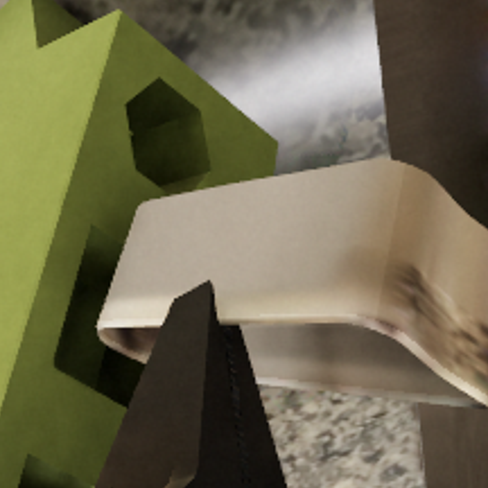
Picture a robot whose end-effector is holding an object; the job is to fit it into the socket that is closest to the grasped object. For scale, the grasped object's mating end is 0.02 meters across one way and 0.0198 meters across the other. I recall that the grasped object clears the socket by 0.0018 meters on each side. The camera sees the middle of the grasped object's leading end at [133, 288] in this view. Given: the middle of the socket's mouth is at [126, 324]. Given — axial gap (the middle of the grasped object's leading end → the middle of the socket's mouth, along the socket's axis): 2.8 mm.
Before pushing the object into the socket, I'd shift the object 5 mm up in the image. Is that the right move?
No. That move goes the wrong way. Swing the object's back end 7° up in the image and 6° away from the camera, pivoting on its leading end. Shift the object 5 mm down in the image. Then push it straight in.
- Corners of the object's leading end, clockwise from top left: [131, 218], [171, 244], [134, 362], [90, 337]
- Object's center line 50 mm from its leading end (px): [406, 283]
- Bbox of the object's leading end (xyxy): [90, 218, 171, 362]
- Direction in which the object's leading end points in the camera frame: [-0.64, 0.21, 0.74]
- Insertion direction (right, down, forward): [-0.69, 0.32, 0.65]
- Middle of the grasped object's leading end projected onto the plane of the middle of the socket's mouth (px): [120, 291]
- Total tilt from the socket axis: 9°
